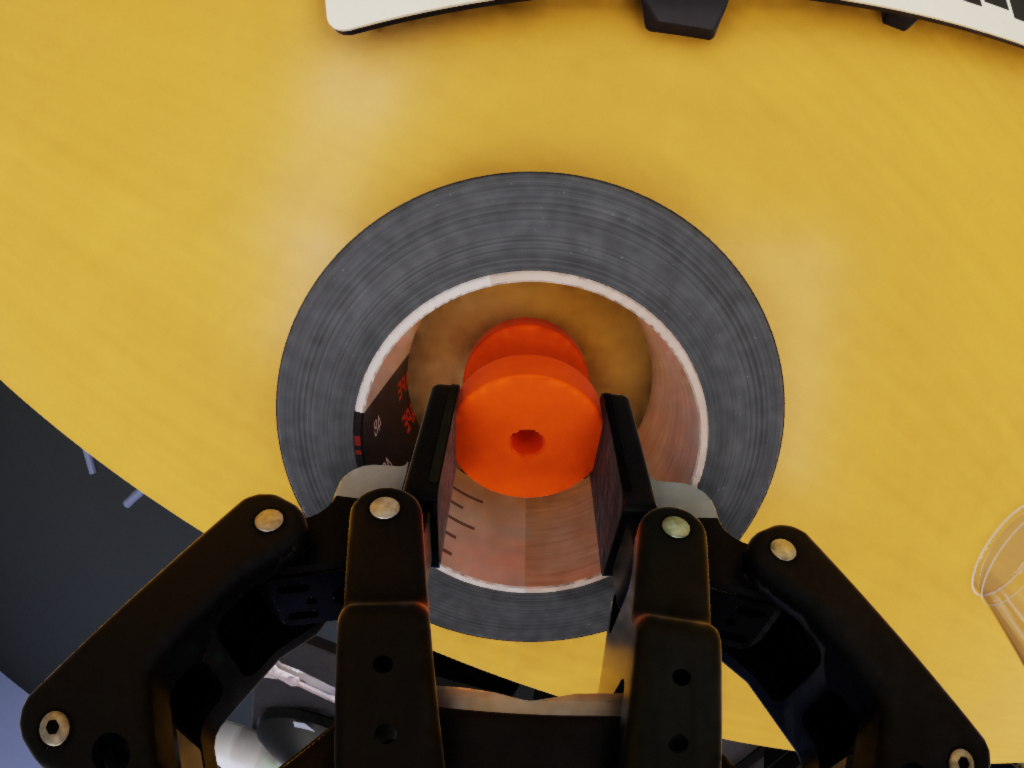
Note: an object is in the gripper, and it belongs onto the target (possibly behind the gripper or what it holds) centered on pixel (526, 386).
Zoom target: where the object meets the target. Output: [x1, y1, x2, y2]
[400, 270, 660, 530]
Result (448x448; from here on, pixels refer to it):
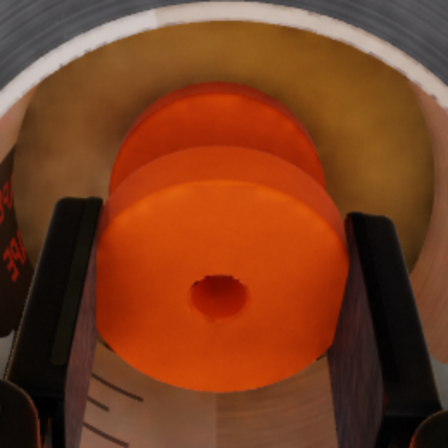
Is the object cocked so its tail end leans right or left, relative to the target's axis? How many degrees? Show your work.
Leading end at [219, 254]
10 mm back along its center line: [219, 299]
If it were straight, that would be at [219, 283]
The difference has a component of 0.5 px left
At about 7.62 px/mm, that's 0.5 / 7.62 = 0.1 mm
Its tail end leans asin(0.1 / 10) = 1° that way, so its leading end points right
Answer: 1° left
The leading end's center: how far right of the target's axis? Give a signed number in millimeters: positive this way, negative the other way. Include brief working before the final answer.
Leading end at [219, 254], target at [217, 200]
Gap along the axis ≈ 22.5 mm
Pushed straight on, it lands at [219, 201]
Its miss has a component of 2.1 px right
Scale that way ≈ 6.1 px/mm
Offset = 2.1 / 6.1 = 0.3 mm
Answer: +0.3
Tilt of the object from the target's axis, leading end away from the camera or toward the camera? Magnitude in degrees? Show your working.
If it were straight, the object would be seen about 23° from end-on
It's seen about 36° from end-on
Its tail end leans 36 - 23 = 13° away from the camera, so its leading end points toward the camera
Answer: 13° toward
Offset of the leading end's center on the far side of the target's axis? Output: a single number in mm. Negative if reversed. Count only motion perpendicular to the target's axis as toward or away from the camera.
+0.1
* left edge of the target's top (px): [107, 200]
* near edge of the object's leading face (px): [219, 142]
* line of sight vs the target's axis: 19°
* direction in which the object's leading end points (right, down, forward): [0.03, -0.54, 0.84]
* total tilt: 14°
